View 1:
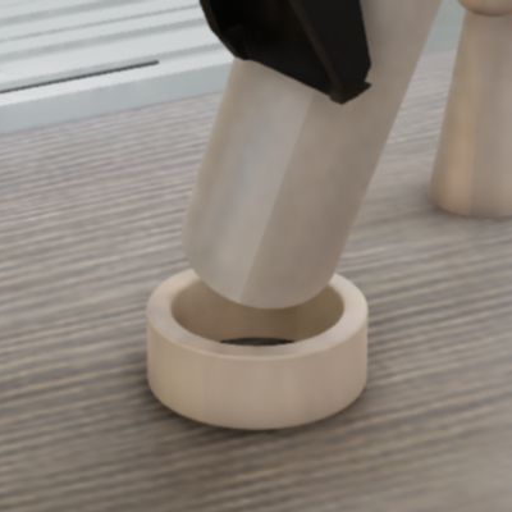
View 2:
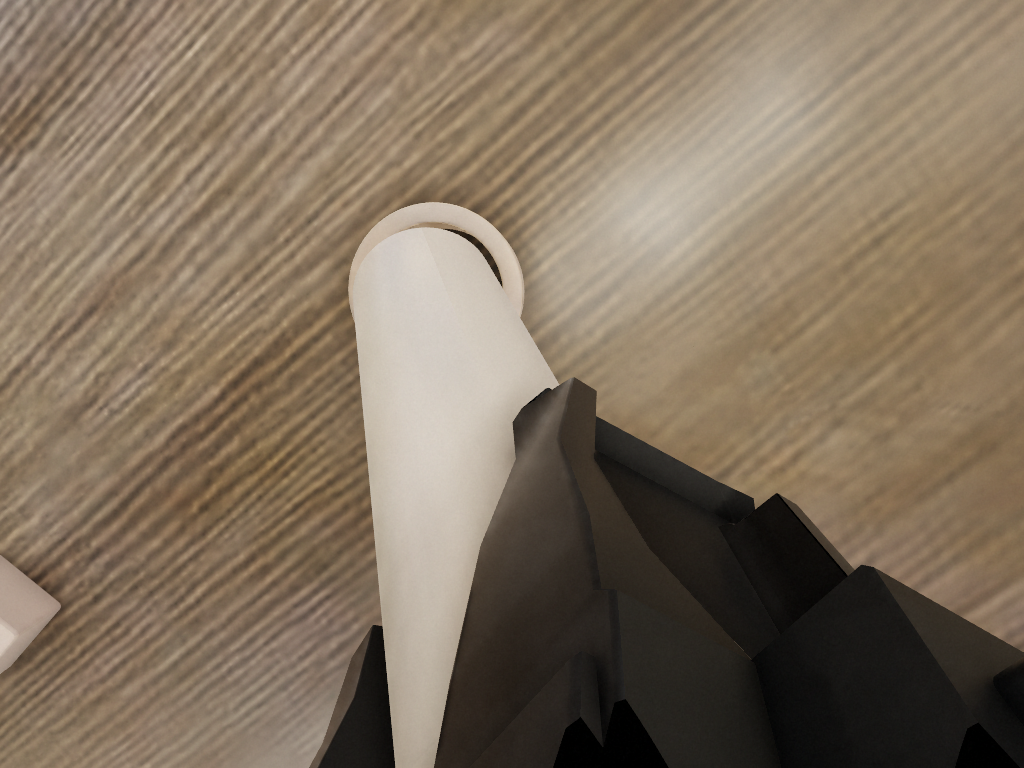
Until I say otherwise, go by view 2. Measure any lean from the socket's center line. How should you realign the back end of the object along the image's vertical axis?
Tilt it up

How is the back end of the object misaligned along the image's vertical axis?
Tilted down

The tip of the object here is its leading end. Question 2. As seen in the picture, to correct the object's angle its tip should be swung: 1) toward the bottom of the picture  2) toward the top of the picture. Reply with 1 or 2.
1

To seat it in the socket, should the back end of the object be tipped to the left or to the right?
left

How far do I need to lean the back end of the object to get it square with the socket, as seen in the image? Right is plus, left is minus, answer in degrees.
-18°
